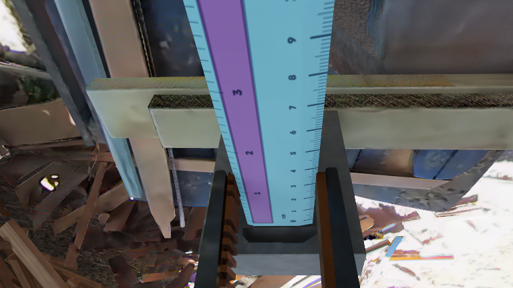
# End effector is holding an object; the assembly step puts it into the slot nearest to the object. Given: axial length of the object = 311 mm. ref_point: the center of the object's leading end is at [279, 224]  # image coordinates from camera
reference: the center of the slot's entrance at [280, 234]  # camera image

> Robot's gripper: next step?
Tilt the object's rear end 8 deg away from the camera, pivoting on its leading end. Move the object 2 mm towards the camera. Then push it straight in.
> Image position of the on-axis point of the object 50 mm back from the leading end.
[273, 160]
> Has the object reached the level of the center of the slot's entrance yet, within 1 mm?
No
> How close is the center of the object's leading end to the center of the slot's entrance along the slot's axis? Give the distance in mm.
5 mm
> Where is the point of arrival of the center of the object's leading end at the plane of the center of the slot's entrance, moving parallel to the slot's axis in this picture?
[280, 229]
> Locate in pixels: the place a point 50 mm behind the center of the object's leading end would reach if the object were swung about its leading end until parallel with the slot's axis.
[270, 145]
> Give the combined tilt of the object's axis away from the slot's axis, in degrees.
8 deg
